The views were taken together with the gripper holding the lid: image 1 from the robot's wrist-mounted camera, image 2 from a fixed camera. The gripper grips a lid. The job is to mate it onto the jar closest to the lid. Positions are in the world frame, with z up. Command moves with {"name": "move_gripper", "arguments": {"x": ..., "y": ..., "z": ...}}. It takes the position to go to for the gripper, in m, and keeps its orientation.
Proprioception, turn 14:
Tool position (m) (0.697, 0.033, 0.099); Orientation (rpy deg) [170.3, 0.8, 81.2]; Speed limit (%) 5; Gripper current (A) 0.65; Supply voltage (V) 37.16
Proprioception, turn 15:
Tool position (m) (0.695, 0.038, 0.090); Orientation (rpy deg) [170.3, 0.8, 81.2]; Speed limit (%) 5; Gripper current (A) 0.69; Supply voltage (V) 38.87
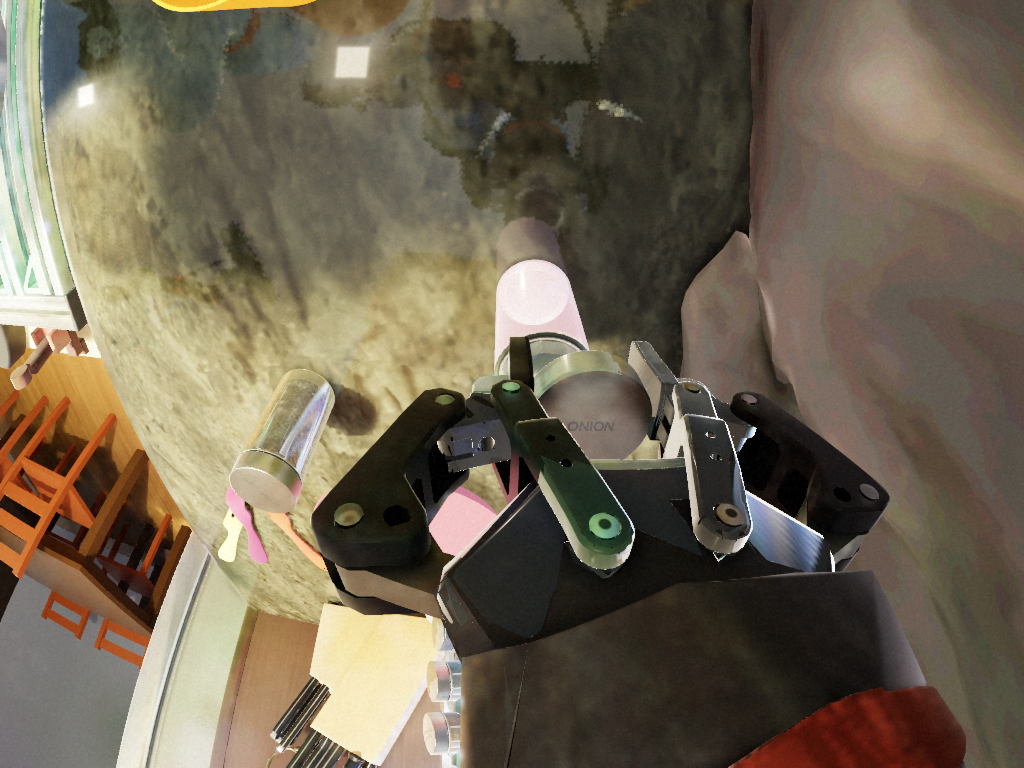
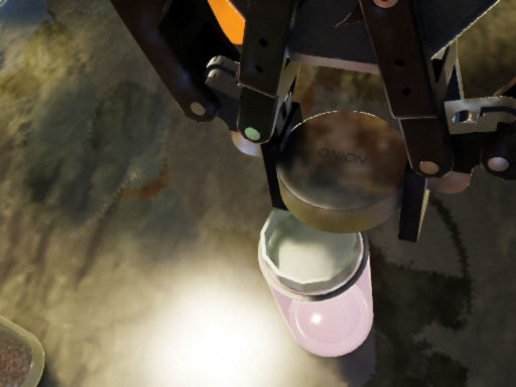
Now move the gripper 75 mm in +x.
{"name": "move_gripper", "arguments": {"x": 0.770, "y": 0.038, "z": 0.090}}

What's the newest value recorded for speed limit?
5%

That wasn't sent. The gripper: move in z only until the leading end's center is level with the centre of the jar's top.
{"name": "move_gripper", "arguments": {"x": 0.695, "y": 0.038, "z": 0.067}}
